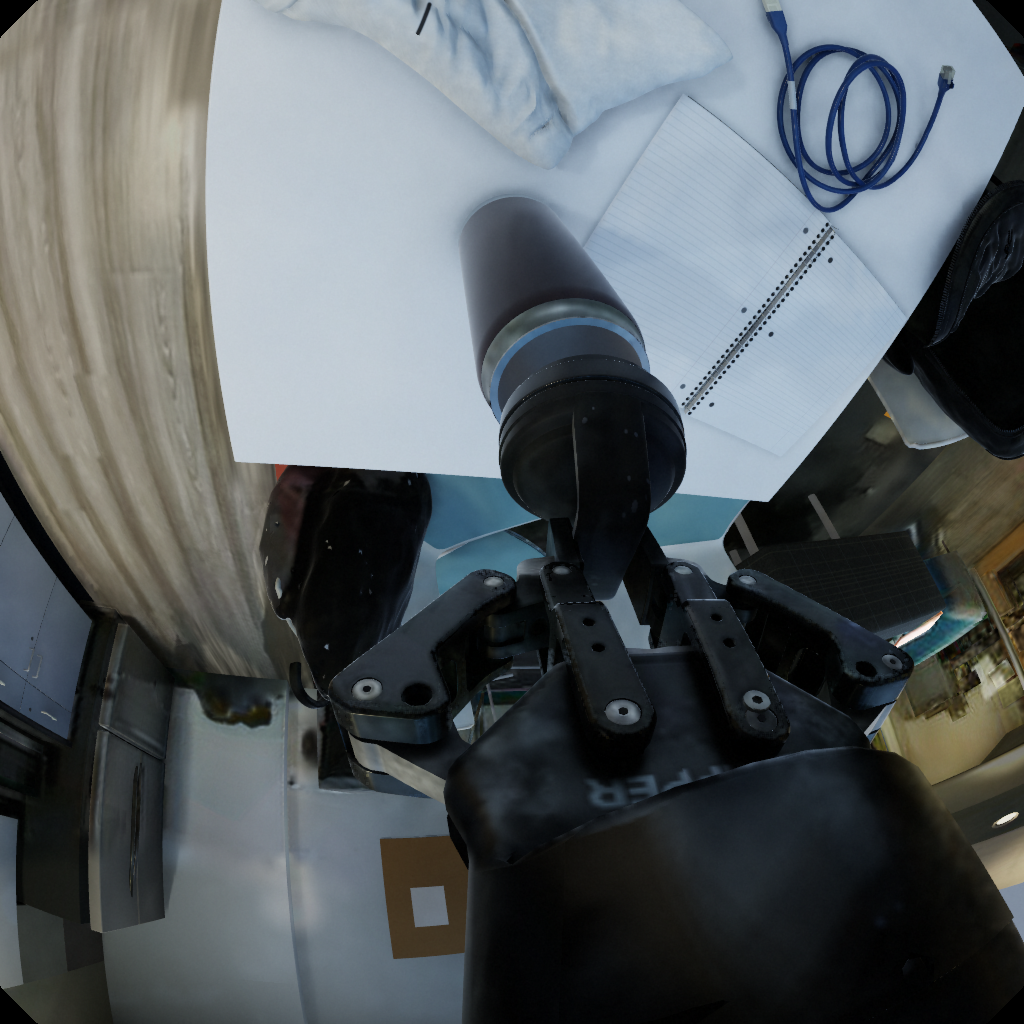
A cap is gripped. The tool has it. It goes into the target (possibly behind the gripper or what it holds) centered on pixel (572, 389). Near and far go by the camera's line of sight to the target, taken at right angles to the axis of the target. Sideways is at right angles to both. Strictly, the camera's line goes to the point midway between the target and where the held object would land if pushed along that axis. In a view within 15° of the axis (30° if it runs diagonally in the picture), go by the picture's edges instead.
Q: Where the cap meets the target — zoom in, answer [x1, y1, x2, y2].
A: [410, 180, 810, 580]
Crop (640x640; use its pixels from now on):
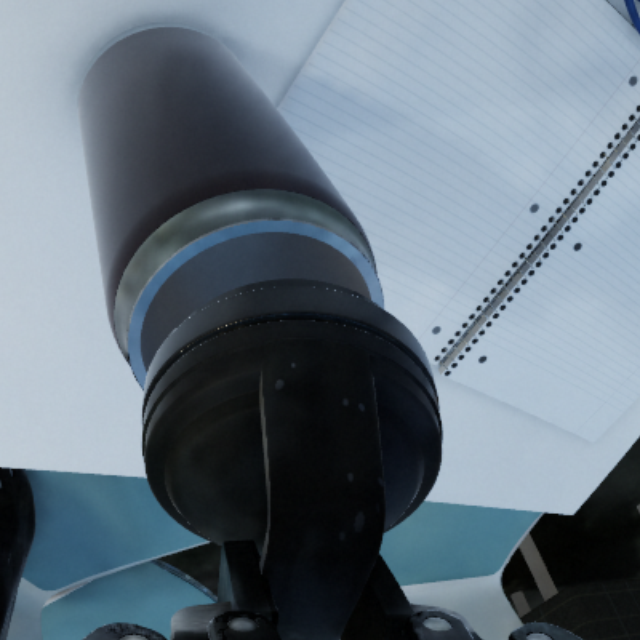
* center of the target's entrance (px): (259, 335)
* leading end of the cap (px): (288, 381)
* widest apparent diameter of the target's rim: 238 px
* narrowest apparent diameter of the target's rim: 182 px
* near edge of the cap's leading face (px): (250, 283)
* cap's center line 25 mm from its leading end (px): (292, 450)
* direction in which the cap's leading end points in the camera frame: [0.06, -0.81, 0.58]
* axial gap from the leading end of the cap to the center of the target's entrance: 21.9 mm
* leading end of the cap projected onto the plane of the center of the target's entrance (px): (269, 333)
